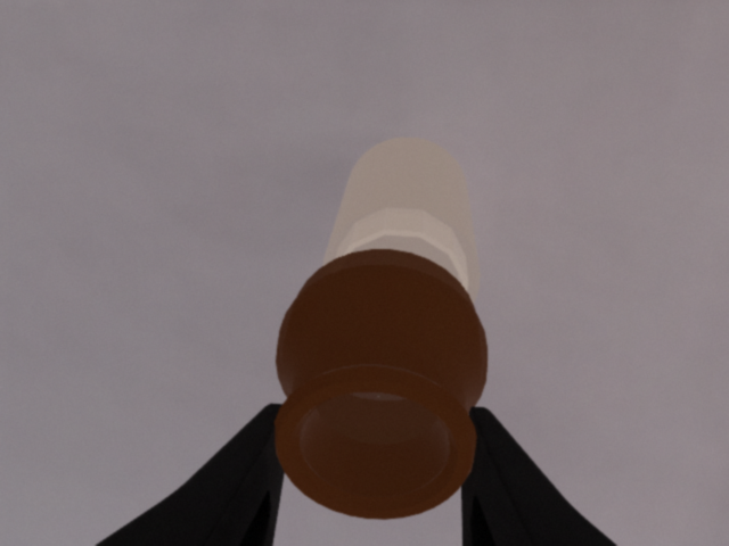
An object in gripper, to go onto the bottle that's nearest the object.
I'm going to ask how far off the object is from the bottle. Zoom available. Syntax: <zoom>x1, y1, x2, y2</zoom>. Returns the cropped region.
<zoom>200, 20, 640, 460</zoom>
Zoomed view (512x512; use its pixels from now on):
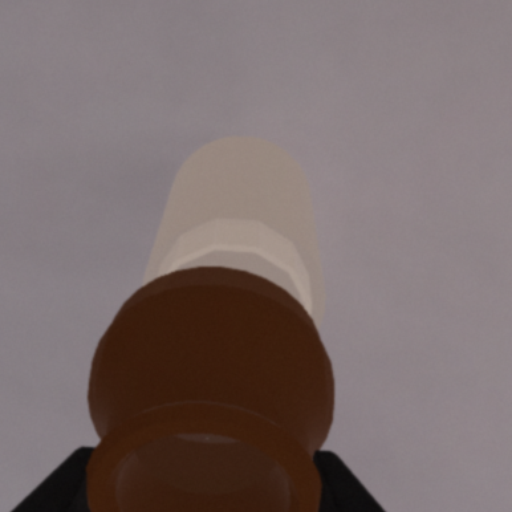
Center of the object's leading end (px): (213, 361)
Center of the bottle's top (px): (231, 316)
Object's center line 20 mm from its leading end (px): (206, 438)
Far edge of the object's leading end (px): (206, 443)
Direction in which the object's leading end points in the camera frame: [0.08, -0.51, 0.86]
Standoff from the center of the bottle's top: 27.6 mm
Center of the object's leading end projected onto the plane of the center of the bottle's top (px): (221, 287)
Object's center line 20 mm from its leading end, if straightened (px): (205, 435)
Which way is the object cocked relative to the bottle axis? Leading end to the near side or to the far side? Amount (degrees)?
1.3 degrees to the near side
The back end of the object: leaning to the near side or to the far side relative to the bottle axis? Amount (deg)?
1.3 degrees to the far side
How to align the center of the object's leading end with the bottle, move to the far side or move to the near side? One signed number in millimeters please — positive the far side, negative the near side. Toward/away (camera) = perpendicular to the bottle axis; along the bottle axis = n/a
6.8
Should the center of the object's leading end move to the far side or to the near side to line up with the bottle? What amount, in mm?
6.8 mm to the far side
